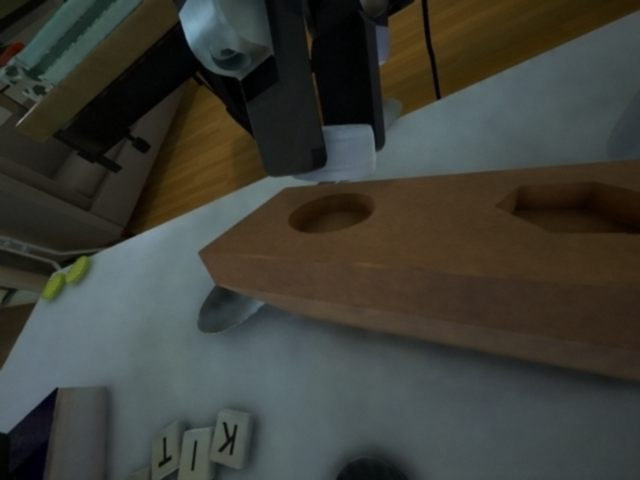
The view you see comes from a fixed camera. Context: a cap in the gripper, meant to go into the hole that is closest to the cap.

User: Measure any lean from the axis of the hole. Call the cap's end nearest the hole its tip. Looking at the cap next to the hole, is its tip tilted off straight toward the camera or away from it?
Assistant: Its tip is tilted off toward the camera.

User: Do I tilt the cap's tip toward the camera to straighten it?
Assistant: No.

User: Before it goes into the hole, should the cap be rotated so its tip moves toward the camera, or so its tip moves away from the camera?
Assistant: It should be rotated so its tip moves away from the camera.

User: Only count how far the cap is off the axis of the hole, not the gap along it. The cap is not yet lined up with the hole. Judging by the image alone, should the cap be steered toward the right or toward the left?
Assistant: Toward the left

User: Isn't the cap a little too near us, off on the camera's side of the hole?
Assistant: No

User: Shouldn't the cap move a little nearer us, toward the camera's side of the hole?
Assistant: Yes

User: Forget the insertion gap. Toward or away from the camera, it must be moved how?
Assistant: Toward the camera

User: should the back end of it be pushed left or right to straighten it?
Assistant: left

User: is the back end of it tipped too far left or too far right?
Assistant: right

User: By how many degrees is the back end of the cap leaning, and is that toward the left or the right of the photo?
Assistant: 8°, toward the right.
